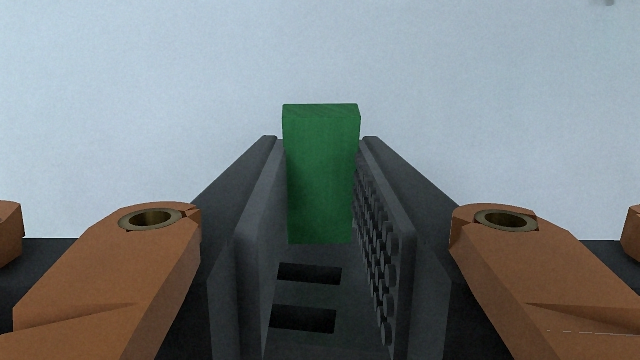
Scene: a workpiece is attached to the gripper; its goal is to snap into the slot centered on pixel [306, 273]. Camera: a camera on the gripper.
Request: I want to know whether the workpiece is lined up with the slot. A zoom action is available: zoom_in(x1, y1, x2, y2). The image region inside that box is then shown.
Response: zoom_in(190, 60, 460, 330)
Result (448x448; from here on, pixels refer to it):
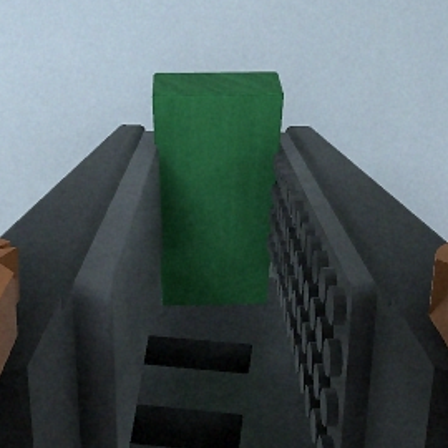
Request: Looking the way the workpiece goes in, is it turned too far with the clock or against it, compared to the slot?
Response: Against it
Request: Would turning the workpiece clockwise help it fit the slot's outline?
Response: Yes.
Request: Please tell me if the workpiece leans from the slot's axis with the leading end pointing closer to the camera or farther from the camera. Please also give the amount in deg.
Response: 12° farther
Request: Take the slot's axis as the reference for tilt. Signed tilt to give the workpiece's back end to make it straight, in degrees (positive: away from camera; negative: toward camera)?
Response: +12°
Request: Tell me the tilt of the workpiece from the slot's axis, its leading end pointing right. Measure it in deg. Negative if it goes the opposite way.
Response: 0
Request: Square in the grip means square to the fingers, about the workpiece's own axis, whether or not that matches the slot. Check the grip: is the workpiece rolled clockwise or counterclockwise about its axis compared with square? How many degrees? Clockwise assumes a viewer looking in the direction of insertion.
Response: 2° counterclockwise
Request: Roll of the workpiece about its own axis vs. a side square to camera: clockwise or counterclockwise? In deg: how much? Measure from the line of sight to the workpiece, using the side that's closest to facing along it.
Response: 3° counterclockwise
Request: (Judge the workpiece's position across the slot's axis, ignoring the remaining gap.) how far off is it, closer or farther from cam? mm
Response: farther, 11.1 mm
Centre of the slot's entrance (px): (194, 353)
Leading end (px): (213, 291)
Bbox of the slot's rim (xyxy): [132, 334, 252, 374]
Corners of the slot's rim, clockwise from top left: (143, 334), (252, 344), (248, 374), (132, 363)
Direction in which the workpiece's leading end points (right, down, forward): [-0.01, 0.81, 0.59]
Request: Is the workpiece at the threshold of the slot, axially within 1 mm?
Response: No
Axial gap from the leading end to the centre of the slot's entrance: 5.5 mm
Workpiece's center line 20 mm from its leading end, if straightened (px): (214, 192)
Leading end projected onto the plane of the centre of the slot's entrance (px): (213, 316)
